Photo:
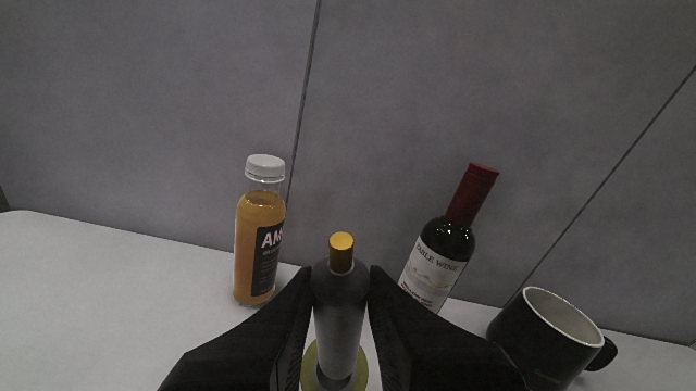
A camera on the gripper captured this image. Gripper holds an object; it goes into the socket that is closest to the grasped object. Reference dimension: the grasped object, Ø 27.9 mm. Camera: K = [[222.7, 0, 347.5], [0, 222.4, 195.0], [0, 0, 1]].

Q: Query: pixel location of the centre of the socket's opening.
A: [334, 368]
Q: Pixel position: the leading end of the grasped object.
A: [337, 356]
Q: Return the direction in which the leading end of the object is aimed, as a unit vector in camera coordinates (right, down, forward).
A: [-0.04, 0.80, 0.59]
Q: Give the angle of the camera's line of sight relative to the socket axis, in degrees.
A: 14°
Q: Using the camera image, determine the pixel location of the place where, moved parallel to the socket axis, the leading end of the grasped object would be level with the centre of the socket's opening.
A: [336, 367]
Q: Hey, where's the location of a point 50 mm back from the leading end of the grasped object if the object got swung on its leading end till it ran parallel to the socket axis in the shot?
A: [339, 327]
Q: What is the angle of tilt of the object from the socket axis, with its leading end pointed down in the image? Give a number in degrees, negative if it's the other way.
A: 1
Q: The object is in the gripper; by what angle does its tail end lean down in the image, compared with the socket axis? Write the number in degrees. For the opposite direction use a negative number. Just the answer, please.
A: -1
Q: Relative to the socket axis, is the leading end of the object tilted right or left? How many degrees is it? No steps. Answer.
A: Right, 1°
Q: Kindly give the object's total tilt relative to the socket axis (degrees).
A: 2°
